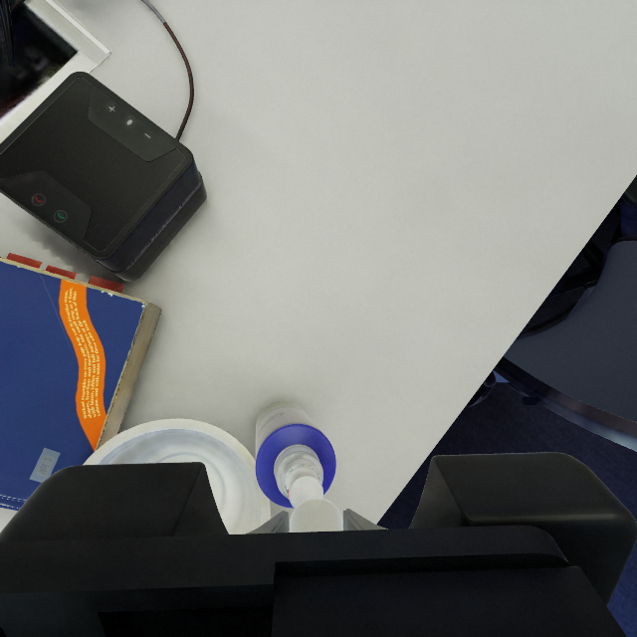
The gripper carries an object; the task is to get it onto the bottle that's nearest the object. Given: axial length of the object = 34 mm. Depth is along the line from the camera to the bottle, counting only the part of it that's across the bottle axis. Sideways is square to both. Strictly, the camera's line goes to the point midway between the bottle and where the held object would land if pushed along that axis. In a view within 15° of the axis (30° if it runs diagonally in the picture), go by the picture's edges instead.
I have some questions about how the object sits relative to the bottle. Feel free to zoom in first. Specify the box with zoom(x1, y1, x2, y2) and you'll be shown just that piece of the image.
zoom(240, 430, 380, 570)
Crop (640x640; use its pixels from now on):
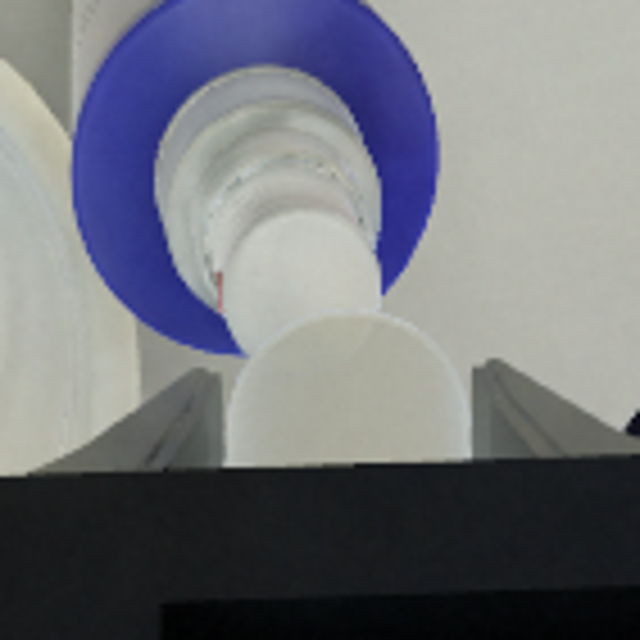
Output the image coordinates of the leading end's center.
(348, 428)
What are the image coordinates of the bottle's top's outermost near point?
(274, 216)
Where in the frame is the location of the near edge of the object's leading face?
(304, 315)
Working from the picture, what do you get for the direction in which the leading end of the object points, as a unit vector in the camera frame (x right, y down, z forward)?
[-0.02, -0.02, 1.00]
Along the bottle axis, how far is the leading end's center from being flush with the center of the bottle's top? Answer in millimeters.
28.9 mm
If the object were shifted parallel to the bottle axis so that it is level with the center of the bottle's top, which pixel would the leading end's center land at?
(306, 314)
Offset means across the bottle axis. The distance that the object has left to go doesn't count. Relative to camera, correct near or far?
Near
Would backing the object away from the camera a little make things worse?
Yes
